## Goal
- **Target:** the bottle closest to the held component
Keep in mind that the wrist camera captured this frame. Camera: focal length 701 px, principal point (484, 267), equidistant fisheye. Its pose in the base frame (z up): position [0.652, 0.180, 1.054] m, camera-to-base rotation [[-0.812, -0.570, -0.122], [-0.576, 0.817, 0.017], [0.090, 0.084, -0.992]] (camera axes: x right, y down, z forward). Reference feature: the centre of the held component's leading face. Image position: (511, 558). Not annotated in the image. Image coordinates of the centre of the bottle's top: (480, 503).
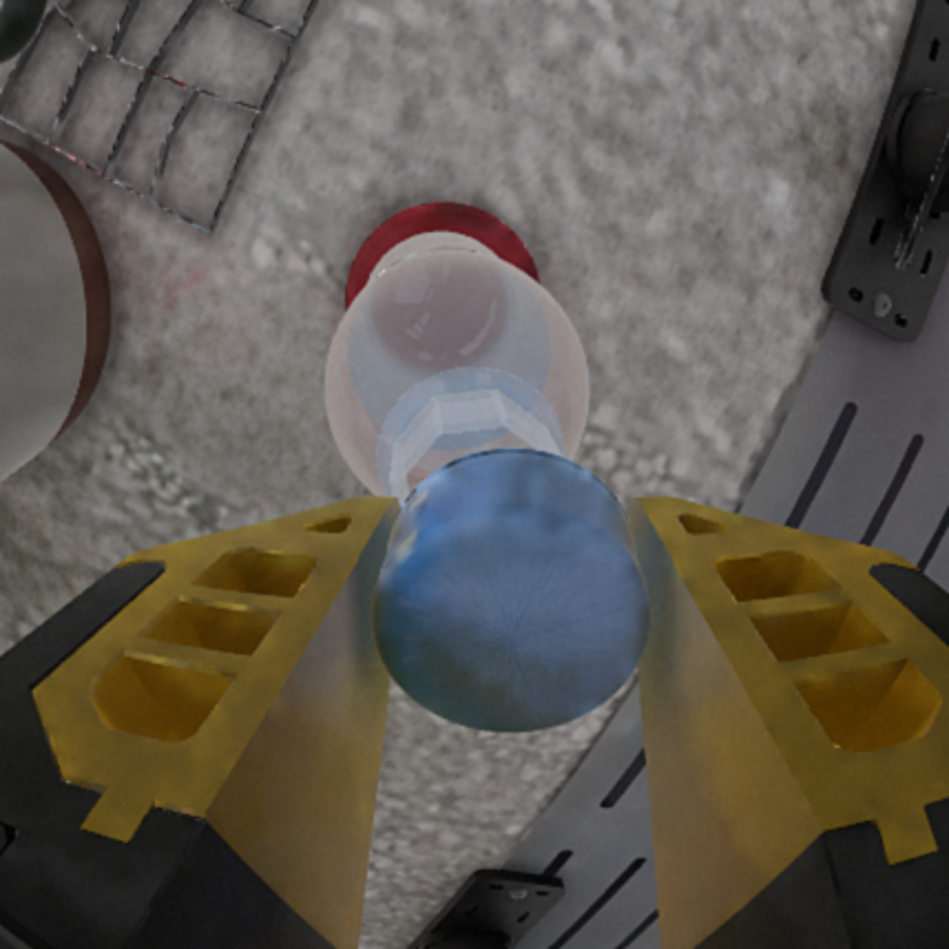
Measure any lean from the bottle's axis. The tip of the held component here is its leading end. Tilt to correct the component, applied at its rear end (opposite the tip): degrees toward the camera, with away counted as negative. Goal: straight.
-2°
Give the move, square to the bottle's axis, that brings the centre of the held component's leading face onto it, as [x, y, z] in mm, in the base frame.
[4.7, -1.1, 0.0]
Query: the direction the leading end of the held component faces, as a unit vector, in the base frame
[-0.11, -0.07, -0.99]
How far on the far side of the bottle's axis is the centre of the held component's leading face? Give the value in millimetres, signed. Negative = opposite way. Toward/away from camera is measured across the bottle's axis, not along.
4.2
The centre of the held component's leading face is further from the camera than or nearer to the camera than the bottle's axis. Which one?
Further
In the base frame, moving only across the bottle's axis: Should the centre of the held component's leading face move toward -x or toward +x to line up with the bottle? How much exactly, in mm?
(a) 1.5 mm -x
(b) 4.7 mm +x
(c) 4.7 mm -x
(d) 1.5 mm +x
b
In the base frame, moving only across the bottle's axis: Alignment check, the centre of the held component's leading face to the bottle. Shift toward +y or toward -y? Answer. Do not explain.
-y
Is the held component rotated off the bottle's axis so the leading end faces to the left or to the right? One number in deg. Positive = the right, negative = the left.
7
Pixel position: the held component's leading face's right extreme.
(632, 533)
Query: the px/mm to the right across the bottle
7.0
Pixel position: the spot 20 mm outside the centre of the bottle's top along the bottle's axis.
(495, 570)
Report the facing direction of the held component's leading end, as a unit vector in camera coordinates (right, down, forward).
[0.04, -0.07, 1.00]
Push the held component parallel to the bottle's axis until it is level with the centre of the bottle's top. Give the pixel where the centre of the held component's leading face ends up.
(502, 524)
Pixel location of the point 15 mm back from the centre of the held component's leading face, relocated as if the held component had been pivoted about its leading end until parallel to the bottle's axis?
(528, 619)
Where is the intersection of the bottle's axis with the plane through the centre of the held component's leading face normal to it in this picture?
(487, 535)
